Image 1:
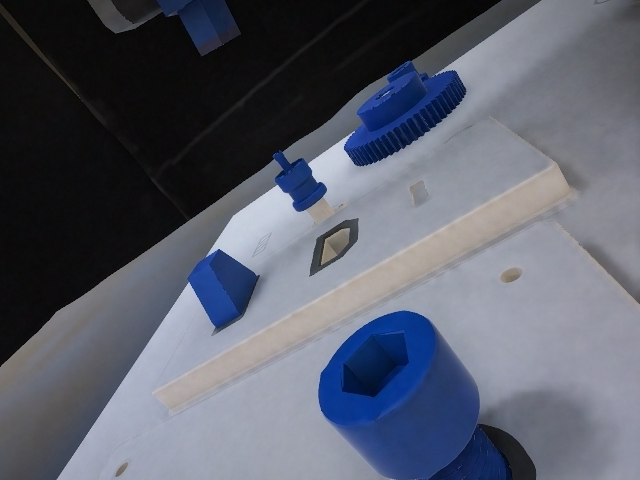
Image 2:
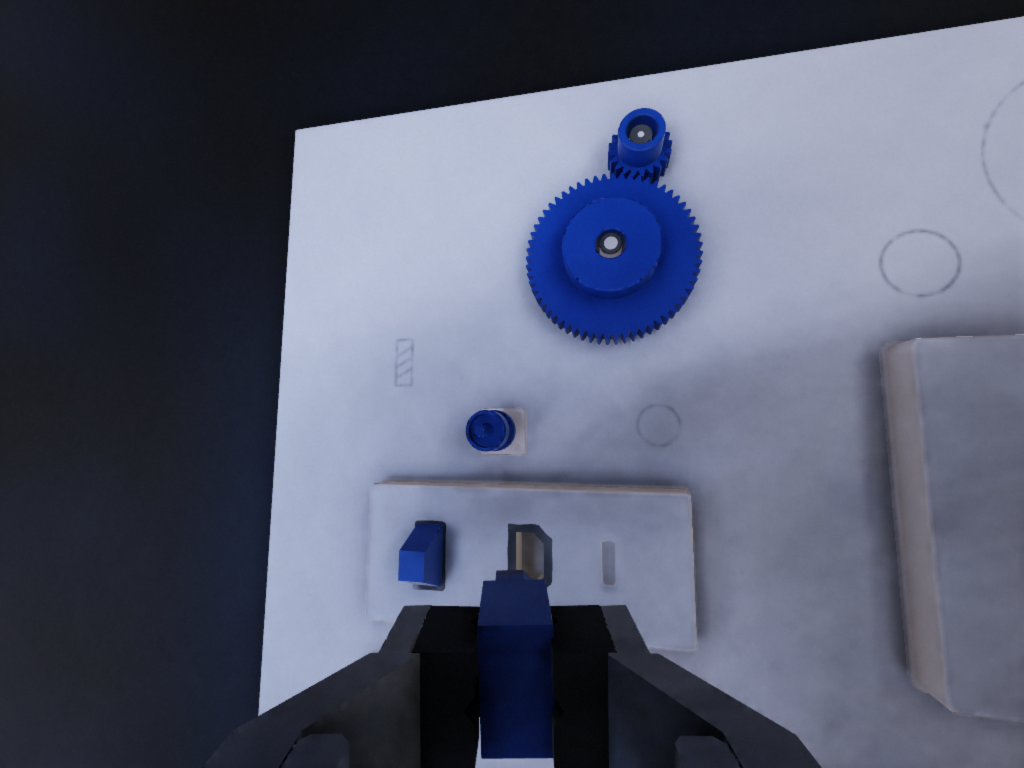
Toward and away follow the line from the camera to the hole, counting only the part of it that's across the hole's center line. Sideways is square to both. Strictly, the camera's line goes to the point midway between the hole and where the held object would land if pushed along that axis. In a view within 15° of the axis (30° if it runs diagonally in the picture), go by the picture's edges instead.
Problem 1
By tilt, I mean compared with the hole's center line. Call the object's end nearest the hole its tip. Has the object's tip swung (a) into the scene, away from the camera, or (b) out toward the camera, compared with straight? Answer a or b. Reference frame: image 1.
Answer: a
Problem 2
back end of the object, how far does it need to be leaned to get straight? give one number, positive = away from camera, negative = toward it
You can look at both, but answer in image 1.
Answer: +9°
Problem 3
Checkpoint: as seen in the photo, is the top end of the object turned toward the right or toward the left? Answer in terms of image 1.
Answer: right
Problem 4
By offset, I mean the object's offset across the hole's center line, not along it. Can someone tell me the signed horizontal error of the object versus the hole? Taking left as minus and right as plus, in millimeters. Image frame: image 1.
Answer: +8.2 mm
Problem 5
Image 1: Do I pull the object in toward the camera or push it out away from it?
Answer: Pull it in toward the camera, 3.7 mm.
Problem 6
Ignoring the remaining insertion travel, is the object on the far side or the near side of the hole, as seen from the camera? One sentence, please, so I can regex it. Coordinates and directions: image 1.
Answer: It is on the far side.
